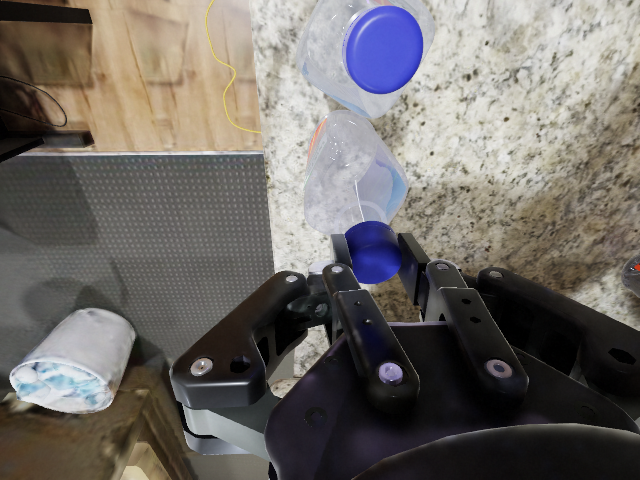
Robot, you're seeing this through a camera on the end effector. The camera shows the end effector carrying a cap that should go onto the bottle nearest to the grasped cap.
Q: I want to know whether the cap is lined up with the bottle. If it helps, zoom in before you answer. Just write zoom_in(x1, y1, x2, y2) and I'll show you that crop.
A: zoom_in(320, 180, 430, 290)
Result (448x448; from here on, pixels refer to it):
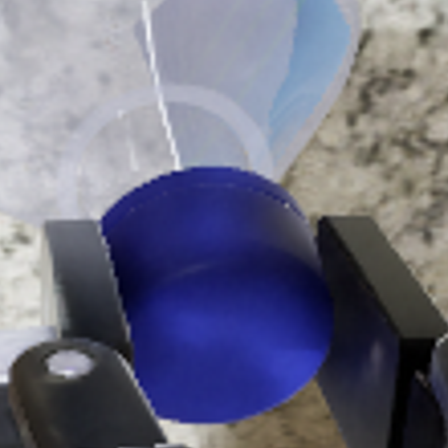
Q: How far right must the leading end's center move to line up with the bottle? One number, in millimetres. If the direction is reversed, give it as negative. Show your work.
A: Leading end at (197, 257), bottle at (176, 237)
Gap along the axis ≈ 6.1 mm
Pushed straight on, it lands at (190, 233)
Its miss has a component of 15.0 px right
Scale that way ≈ 7.29 px/mm
Offset = 15.0 / 7.29 = 2.1 mm
So: -2.1
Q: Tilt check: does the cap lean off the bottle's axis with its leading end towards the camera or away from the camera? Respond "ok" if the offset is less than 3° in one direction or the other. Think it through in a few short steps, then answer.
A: If it were straight, the cap would be seen about 36° from end-on
It's seen about 41° from end-on
Its back end leans 41 - 36 = 5° away from the camera, so its leading end points towards the camera
So: towards
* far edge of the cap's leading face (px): (217, 338)
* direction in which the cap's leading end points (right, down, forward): [-0.03, -0.63, 0.78]
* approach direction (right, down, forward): [-0.02, -0.55, 0.83]
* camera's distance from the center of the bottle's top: 18.1 cm
